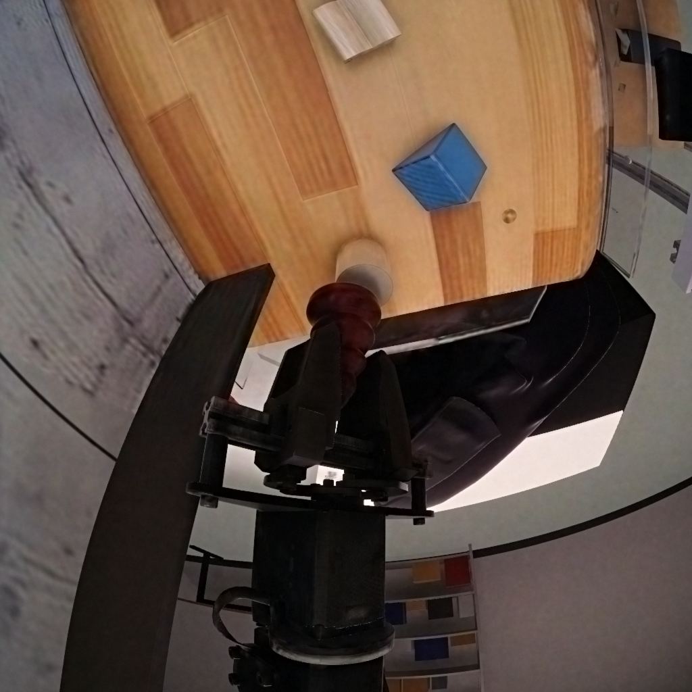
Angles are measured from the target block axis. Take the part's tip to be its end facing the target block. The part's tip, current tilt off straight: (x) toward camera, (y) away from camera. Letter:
x

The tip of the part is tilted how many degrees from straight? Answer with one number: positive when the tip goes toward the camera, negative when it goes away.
+15°

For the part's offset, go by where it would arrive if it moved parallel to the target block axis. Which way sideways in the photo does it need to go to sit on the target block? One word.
right

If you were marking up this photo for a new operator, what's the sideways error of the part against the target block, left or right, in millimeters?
Left, 9.3 mm

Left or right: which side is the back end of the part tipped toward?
Left
